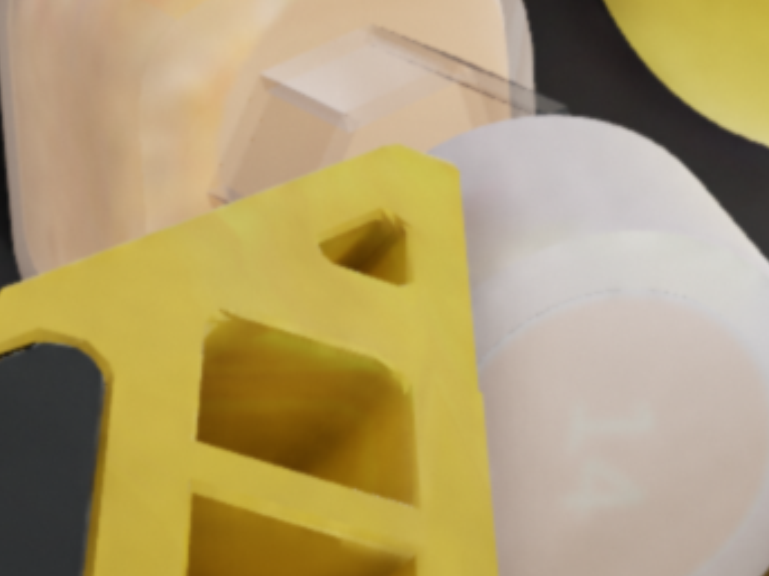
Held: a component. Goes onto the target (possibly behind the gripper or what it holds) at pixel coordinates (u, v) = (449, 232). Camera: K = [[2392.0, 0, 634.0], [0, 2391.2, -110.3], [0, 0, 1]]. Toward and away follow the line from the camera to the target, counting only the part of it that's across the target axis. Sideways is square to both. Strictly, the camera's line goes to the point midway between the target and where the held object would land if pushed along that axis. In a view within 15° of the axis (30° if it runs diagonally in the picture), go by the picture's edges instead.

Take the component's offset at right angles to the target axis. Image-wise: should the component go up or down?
Up

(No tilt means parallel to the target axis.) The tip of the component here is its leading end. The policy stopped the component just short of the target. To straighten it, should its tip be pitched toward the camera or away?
Its tip should be pitched toward the camera.

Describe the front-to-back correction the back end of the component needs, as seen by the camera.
Leaning away from the camera

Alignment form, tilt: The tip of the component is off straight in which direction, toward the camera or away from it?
The tip is off straight by 6° away from the camera.

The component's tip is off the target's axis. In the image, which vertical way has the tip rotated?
Up

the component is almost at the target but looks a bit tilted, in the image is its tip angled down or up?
its tip is angled up.

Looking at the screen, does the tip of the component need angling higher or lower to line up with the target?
Lower

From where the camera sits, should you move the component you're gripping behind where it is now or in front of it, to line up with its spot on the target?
In front
